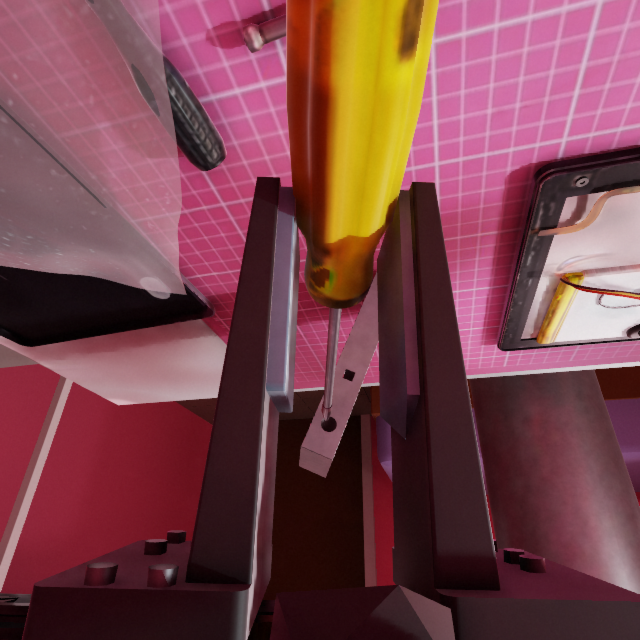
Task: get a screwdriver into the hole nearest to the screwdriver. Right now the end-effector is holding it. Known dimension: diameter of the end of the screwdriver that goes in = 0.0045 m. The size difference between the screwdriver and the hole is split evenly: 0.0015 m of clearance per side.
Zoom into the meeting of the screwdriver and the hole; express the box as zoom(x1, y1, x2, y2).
zoom(280, 360, 380, 460)
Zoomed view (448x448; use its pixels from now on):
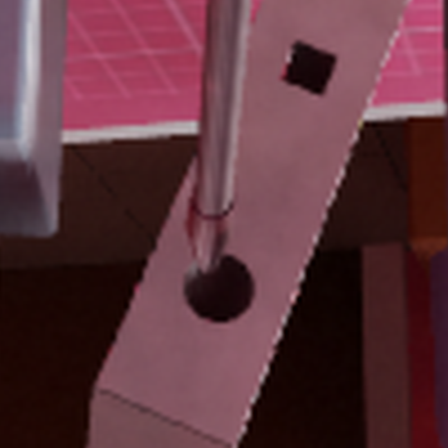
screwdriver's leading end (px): (207, 261)
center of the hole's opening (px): (218, 287)
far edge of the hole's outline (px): (227, 254)
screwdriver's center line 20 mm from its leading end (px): (212, 184)
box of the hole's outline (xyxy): [183, 253, 254, 322]
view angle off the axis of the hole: 17 degrees
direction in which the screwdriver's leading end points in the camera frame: [-0.01, 0.54, 0.84]
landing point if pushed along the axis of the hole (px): (195, 308)
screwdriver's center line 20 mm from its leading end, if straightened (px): (224, 191)
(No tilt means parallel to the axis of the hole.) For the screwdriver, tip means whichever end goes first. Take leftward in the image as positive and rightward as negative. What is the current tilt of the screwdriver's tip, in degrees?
-3°
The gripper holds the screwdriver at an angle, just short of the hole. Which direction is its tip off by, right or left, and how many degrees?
Right, 3 degrees
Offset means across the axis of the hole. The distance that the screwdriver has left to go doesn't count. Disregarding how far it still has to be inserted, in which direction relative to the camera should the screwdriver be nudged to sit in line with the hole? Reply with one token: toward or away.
away
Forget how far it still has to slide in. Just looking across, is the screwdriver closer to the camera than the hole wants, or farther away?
closer
